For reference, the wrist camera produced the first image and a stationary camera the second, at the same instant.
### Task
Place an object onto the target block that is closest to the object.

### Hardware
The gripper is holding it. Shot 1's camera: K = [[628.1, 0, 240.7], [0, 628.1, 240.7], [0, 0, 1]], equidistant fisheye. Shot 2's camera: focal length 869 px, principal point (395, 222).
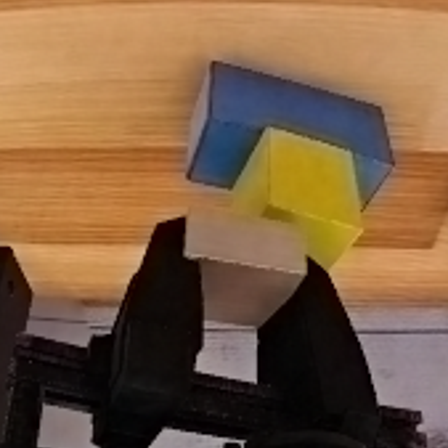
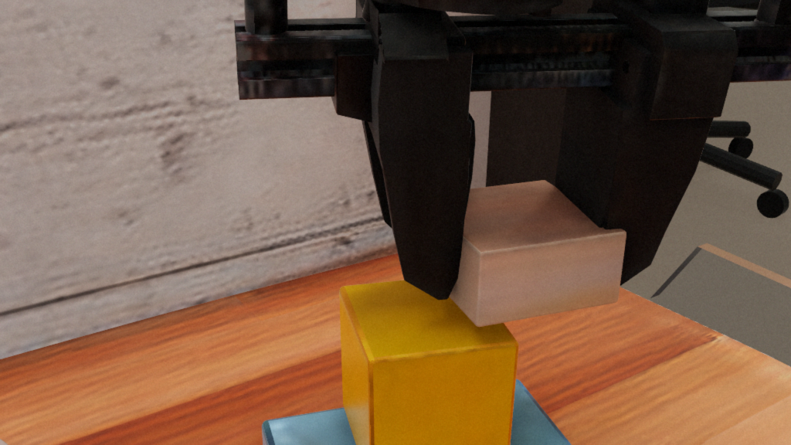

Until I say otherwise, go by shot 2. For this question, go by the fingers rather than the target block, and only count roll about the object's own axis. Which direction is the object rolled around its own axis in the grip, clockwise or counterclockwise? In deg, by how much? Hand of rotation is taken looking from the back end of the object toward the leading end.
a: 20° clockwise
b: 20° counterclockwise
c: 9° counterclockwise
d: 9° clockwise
c
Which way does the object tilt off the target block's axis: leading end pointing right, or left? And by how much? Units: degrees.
0°
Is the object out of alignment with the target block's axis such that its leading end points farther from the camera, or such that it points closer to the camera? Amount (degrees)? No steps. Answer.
Closer, 1°
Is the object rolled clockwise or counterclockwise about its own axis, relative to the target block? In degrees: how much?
Counterclockwise, 7°
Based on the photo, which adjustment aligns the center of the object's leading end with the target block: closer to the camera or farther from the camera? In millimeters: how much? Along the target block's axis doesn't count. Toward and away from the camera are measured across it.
Closer, 6.2 mm
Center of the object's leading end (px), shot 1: (233, 248)
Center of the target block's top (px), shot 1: (295, 248)
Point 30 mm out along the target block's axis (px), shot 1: (299, 346)
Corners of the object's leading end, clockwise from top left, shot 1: (189, 204), (305, 224), (271, 285), (169, 269)
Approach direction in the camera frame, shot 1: [0.01, -0.80, 0.60]
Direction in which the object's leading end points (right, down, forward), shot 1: [0.02, -0.81, 0.58]
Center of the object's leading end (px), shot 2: (511, 281)
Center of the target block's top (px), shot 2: (424, 311)
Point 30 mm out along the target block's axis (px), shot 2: (428, 164)
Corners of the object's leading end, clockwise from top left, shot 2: (414, 261), (540, 243), (619, 303), (476, 328)
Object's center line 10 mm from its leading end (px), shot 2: (515, 234)
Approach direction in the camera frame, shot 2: [-0.01, 0.92, 0.39]
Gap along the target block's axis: 4.5 mm
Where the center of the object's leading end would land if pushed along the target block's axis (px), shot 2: (510, 301)
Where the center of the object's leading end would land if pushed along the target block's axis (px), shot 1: (234, 234)
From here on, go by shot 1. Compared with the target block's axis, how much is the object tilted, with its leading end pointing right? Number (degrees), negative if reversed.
1
